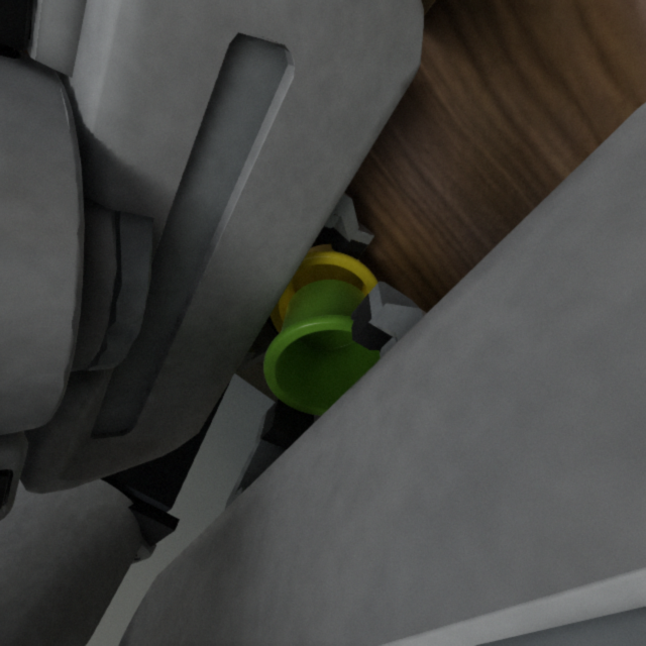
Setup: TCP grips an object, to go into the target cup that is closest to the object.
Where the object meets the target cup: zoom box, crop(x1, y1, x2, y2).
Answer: crop(200, 210, 400, 410)
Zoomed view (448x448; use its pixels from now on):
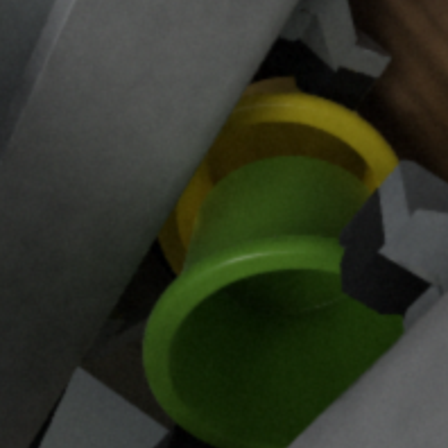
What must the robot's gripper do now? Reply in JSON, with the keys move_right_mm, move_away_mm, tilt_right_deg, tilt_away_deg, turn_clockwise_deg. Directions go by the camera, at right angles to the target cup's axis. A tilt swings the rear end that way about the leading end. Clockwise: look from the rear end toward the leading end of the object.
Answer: {"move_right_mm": -2.0, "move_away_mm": -1.0, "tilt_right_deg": -4, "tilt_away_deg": -7, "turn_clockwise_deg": 0}
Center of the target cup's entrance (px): x=280, y=222
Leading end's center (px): x=289, y=238
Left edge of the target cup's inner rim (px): x=176, y=213
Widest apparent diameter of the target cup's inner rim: 209 px
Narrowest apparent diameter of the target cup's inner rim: 187 px
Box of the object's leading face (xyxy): [193, 154, 384, 310]
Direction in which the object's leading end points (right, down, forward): [-0.01, -0.60, 0.80]
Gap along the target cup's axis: 5 mm
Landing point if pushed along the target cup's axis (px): x=289, y=227
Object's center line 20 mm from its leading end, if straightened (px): x=285, y=290
